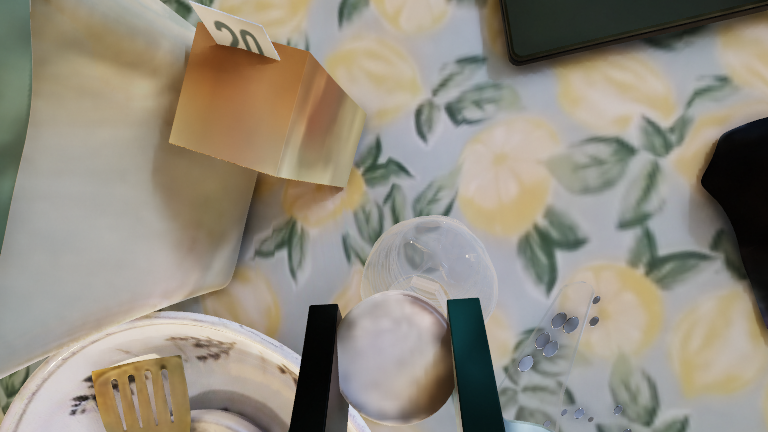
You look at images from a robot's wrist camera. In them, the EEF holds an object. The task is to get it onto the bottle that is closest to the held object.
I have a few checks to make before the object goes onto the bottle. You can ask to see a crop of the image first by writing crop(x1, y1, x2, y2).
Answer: crop(300, 242, 490, 432)
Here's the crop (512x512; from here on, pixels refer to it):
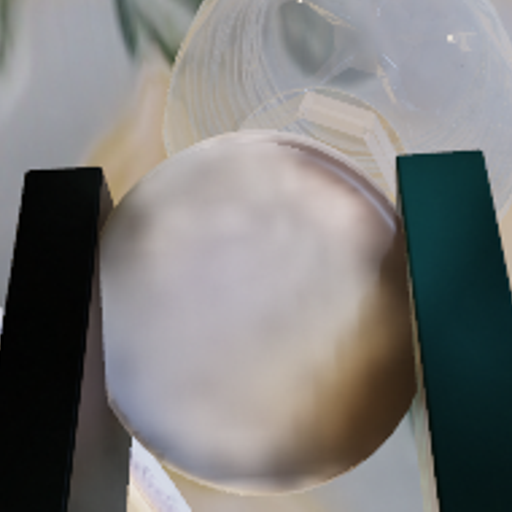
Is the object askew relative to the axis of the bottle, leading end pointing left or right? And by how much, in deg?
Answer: left, 1°
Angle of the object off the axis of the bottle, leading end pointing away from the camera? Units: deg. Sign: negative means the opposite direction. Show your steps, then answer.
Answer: If it were straight, the object would be seen about 21° from end-on
It's seen about 11° from end-on
Its tail end leans 21 - 11 = 10° closer to the camera, so its leading end points farther from the camera
=> 10
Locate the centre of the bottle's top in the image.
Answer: x=309, y=203
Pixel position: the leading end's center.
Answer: x=264, y=283
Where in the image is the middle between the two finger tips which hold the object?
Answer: x=259, y=225
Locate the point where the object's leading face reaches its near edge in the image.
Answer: x=315, y=136
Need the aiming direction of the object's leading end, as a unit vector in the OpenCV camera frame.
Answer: [0.09, 0.12, 0.99]
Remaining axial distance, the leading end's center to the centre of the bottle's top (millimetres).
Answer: 29.2 mm
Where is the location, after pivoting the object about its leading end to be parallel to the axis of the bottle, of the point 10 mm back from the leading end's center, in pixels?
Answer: x=248, y=324
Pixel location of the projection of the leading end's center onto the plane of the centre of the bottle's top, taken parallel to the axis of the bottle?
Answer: x=296, y=198
